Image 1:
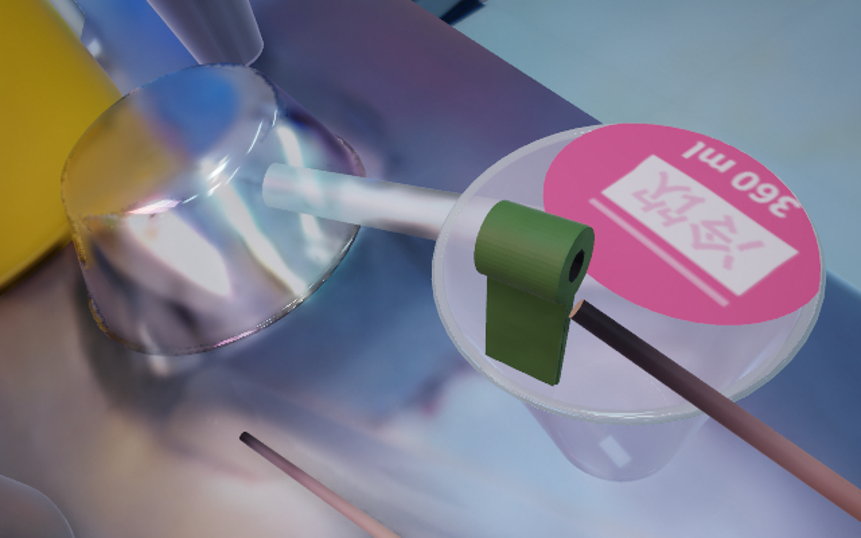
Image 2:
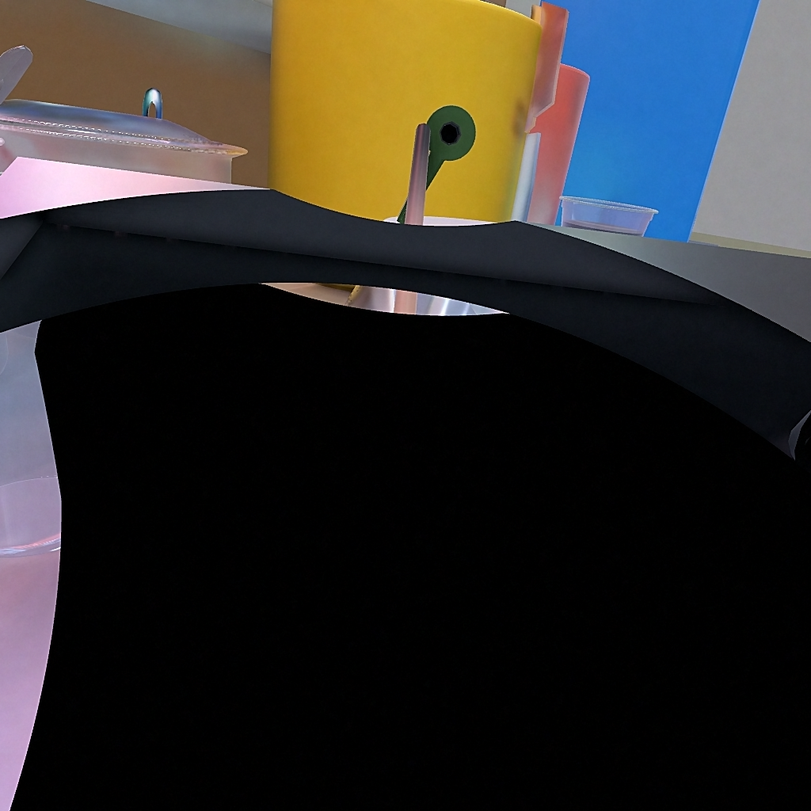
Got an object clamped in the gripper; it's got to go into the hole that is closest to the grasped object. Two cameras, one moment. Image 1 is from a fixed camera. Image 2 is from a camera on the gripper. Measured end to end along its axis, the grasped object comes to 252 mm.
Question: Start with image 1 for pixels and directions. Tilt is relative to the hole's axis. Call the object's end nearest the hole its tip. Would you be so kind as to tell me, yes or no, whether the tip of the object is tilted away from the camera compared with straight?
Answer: No
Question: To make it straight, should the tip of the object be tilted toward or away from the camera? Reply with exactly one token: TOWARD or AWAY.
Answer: AWAY
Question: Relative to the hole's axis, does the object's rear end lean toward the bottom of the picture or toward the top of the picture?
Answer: down
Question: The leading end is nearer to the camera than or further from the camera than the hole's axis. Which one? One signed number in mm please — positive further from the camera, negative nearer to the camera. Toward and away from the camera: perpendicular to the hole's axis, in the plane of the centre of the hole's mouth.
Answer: -4.5
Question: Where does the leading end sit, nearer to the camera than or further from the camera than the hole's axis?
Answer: nearer
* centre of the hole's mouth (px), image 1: [576, 266]
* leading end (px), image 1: [576, 308]
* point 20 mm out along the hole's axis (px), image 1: [675, 300]
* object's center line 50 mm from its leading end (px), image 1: [789, 456]
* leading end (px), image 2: [423, 129]
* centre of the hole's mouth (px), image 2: [450, 133]
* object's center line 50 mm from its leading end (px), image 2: [413, 225]
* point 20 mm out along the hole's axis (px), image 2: [453, 132]
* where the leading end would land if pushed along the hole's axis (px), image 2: [423, 130]
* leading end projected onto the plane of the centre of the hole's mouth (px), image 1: [556, 300]
